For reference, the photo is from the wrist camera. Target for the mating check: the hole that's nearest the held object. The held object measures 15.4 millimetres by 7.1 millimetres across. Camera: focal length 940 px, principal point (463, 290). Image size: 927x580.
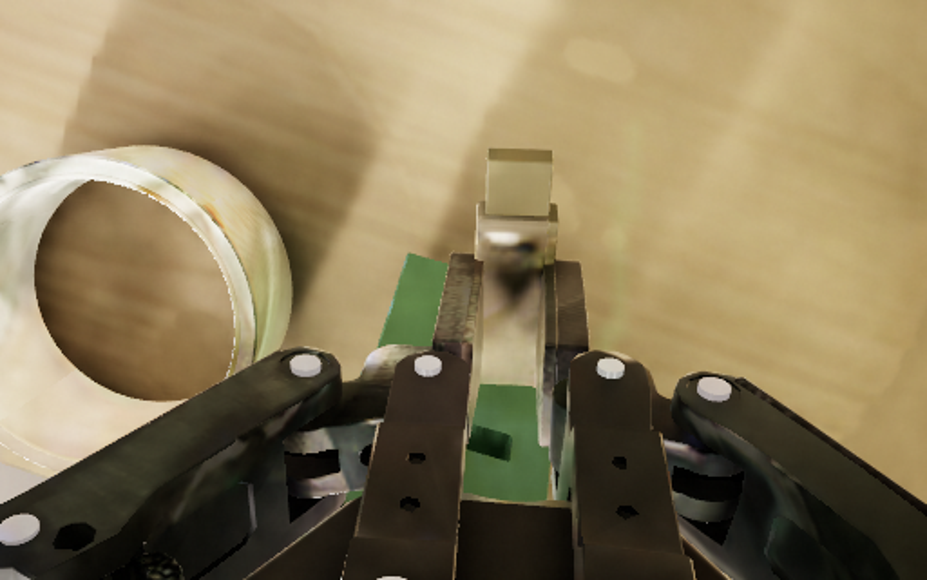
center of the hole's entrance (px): (476, 438)
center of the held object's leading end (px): (506, 375)
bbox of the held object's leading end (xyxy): [471, 363, 542, 388]
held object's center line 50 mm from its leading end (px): (519, 182)
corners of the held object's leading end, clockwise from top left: (471, 363), (541, 365), (542, 388), (471, 386)
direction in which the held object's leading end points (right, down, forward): [-0.02, 0.77, 0.64]
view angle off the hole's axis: 44°
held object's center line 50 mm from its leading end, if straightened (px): (579, 188)
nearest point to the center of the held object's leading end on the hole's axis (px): (499, 379)
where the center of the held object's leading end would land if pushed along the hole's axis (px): (483, 435)
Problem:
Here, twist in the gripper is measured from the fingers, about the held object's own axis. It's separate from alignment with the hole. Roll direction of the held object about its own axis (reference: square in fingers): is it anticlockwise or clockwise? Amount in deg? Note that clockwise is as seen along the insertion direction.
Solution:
anticlockwise, 2°
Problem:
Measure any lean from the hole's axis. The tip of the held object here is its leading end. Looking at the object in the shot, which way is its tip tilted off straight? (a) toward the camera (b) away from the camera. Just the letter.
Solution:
b
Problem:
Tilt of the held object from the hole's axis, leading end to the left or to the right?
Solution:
right
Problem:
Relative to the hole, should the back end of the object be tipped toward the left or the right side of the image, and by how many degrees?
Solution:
Toward the right side, 12 degrees
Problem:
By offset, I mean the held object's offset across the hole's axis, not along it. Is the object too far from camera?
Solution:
Yes
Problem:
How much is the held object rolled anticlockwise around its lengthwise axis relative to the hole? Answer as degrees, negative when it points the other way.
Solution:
+7
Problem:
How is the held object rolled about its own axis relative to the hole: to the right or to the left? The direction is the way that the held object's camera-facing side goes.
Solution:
right
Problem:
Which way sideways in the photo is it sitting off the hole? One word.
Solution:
right
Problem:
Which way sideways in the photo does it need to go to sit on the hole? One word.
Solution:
left
